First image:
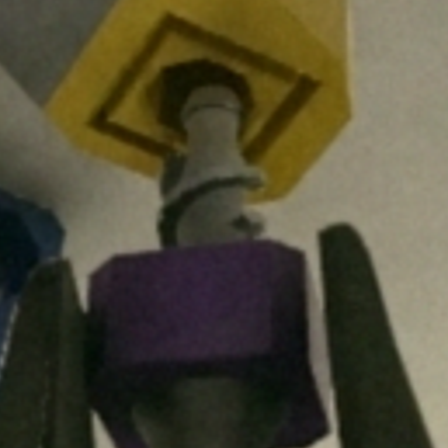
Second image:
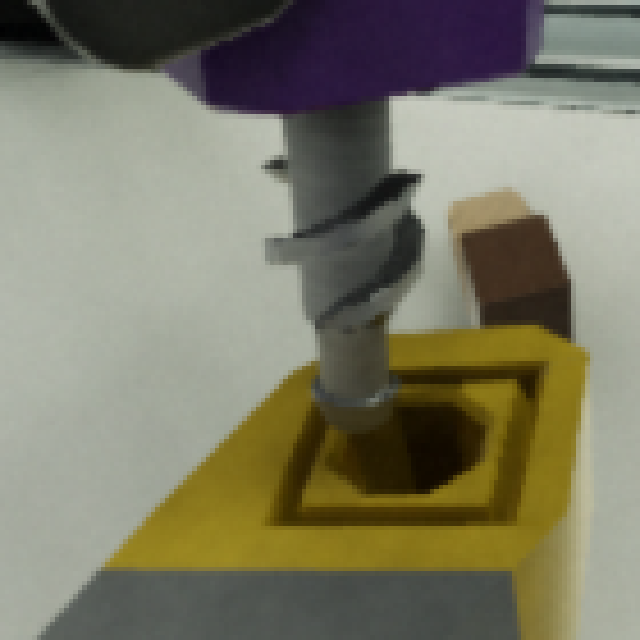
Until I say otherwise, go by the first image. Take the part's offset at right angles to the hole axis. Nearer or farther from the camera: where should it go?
farther
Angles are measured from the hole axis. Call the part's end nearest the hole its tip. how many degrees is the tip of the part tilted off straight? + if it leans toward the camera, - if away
+10°
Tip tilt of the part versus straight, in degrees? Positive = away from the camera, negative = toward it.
-10°
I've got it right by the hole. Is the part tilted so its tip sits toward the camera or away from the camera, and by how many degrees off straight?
Tip toward the camera, 10°
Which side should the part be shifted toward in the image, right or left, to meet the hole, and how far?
Left, 1 mm
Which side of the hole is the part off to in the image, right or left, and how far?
Right, 1 mm
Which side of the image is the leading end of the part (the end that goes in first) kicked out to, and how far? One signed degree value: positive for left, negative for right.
4°
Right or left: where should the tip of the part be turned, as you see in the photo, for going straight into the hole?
right
